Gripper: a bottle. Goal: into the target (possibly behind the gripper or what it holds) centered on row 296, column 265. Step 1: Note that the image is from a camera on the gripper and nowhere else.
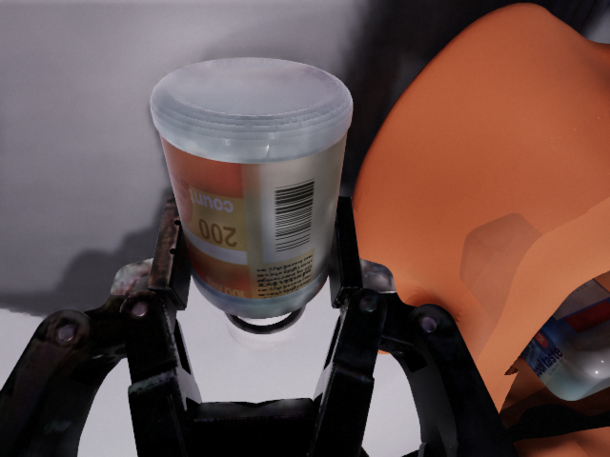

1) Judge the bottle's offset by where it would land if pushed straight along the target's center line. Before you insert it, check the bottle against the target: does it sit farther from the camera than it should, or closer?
Closer
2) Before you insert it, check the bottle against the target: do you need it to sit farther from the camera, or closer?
Farther
